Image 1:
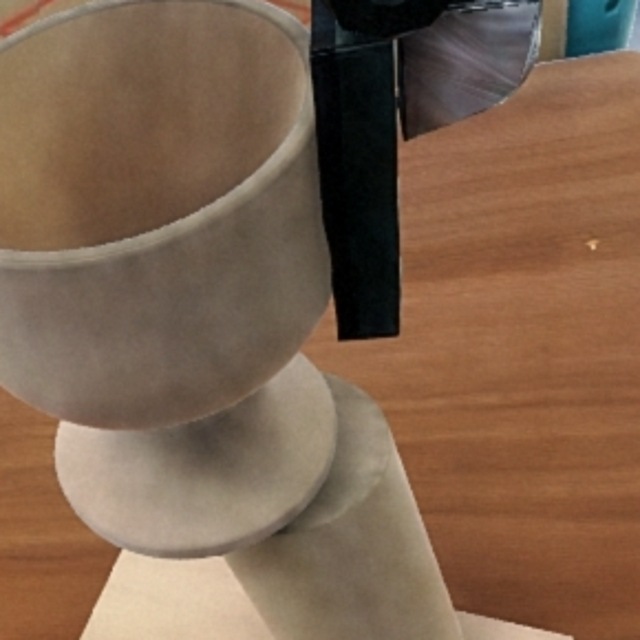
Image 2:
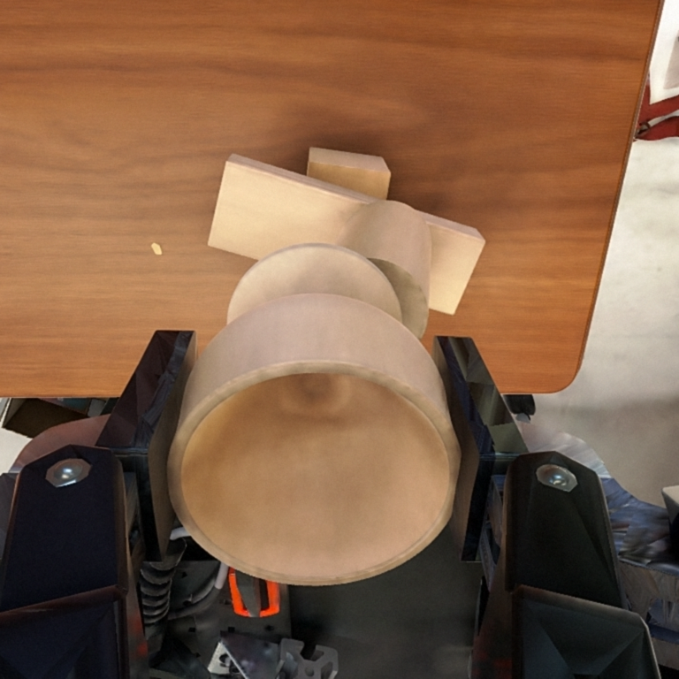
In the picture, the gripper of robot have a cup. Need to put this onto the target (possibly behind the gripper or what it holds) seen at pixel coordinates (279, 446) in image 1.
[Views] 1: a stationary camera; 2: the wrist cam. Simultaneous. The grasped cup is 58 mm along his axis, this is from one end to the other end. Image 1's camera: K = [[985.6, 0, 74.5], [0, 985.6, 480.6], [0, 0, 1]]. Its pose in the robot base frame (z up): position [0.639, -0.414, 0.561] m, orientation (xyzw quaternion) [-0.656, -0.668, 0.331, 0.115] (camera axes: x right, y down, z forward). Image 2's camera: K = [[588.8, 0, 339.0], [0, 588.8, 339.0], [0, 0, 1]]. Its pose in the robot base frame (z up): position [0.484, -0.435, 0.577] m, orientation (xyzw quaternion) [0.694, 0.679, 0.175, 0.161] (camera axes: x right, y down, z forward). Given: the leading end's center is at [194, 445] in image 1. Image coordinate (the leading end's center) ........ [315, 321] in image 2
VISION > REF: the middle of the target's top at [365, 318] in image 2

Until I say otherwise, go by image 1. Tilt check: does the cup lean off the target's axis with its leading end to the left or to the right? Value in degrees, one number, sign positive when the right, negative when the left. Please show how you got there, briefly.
Leading end at [194, 445]
50 mm back along its center line: [117, 170]
If it were straight, that would be at [110, 165]
The difference has a component of 6.3 px to the right
At about 9.11 px/mm, that's 6.3 / 9.11 = 0.7 mm
Its back end leans asin(0.7 / 50) = 1° that way, so its leading end points to the left
So: -1

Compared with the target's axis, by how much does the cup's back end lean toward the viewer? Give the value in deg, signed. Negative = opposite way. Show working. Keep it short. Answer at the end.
Leading end at [194, 445]
50 mm back along its center line: [117, 170]
If it were straight, that would be at [110, 165]
The difference has a component of 6.3 px toward the viewer
At about 5.21 px/mm, that's 6.3 / 5.21 = 1.2 mm
Its back end leans asin(1.2 / 50) = 1° that way, so its leading end points away from the viewer
So: 1

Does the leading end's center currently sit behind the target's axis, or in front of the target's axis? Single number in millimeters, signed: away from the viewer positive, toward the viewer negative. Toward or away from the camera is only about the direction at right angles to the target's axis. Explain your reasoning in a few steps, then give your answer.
Image 1: leading end at [194, 445], target at [279, 446]
Image 2: leading end at [315, 321], target at [365, 318]
Let g be the gap along the axis, d the offset away from image 1's camera, and s the offset to the right in image 1
s ≈ -11.9 mm
In image 1 it looks 2.5 mm out along the axis: 0.63 g + 0.77 d + 0.05 s = 2.5
In image 2 it looks -0.9 mm out along the axis: 0.43 g - 0.9 d - 0.06 s = -0.9
Solving: g = 1.7 mm, d = 2.6 mm
So: 2.6

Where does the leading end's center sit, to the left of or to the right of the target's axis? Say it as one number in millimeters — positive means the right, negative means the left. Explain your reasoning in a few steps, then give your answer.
Leading end at [194, 445], target at [279, 446]
Gap along the axis ≈ 1.7 mm
Pushed straight on, it lands at [196, 452]
Its miss has a component of 81.4 px to the left
Scale that way ≈ 6.82 px/mm
Offset = 81.4 / 6.82 = 11.9 mm
So: -11.9
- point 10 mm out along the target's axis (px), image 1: [270, 401]
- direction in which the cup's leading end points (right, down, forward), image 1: [0.26, 0.58, 0.77]
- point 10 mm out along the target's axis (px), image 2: [367, 337]
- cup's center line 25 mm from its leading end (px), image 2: [315, 377]
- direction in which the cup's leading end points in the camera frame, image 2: [-0.04, -0.48, 0.88]
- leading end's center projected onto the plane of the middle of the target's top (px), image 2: [315, 318]
